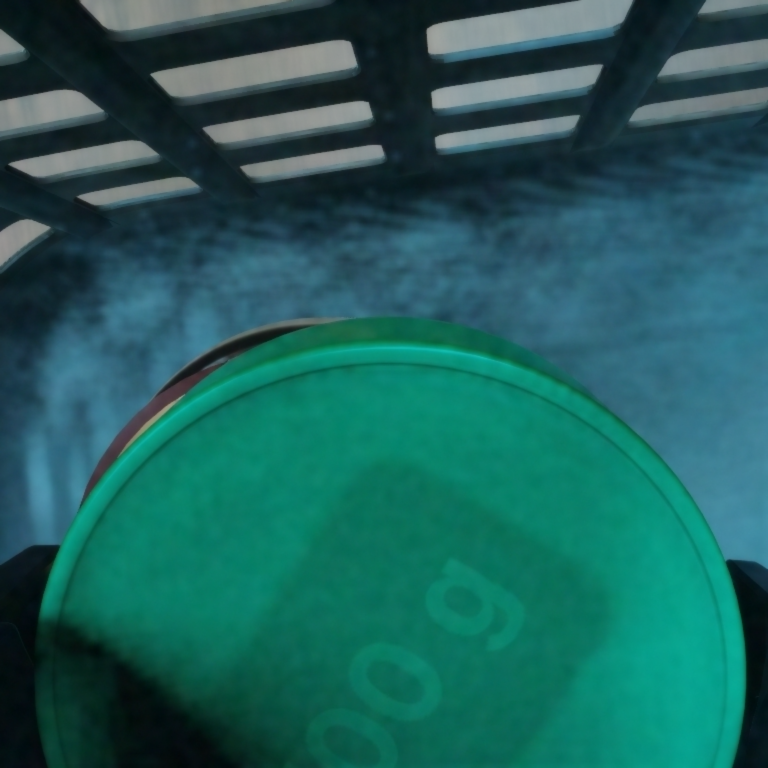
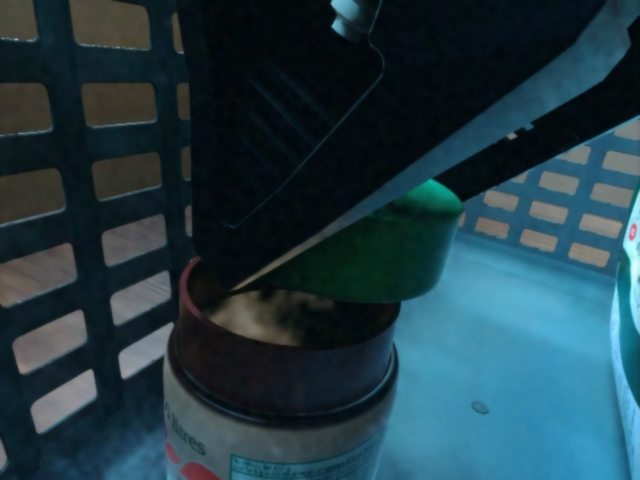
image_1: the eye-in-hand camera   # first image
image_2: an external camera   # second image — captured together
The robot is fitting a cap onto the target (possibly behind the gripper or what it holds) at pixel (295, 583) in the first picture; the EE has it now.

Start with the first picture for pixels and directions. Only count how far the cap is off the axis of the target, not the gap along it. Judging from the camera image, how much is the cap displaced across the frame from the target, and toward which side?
11.7 mm toward the right

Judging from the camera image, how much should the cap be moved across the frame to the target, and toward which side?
11.7 mm toward the left

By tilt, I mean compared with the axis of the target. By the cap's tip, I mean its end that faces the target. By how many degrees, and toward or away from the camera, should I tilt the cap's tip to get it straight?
3 degrees, away from the camera.

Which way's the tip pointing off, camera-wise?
Toward the camera.

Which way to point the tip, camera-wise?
Away from the camera.

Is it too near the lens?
Yes

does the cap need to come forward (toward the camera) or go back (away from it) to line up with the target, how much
back, 4.4 mm

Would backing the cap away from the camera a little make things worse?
No

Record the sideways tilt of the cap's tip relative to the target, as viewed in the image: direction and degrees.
Left, 5°
